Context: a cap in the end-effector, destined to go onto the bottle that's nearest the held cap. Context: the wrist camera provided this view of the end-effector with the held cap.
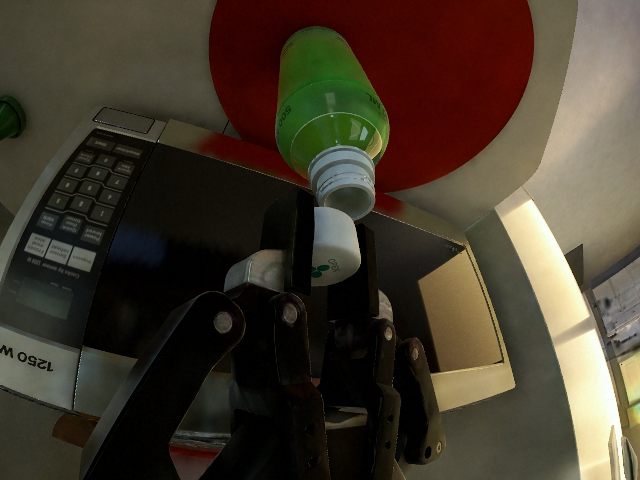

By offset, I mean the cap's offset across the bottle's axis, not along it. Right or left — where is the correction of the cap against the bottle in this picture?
Right
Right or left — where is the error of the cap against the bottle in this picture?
Left
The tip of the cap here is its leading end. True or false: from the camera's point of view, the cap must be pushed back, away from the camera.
True
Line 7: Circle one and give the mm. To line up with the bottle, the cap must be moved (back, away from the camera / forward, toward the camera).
Back, away from the camera, 3.3 mm
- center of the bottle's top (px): (347, 204)
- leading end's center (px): (317, 231)
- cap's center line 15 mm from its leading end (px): (320, 263)
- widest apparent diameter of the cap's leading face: 75 px
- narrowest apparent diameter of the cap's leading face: 47 px
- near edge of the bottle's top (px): (345, 183)
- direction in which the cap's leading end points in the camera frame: [-0.09, -0.80, 0.59]
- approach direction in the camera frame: [-0.08, -0.80, 0.59]
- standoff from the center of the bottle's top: 14.9 mm
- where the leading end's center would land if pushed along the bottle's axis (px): (314, 203)
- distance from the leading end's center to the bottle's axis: 14.4 mm
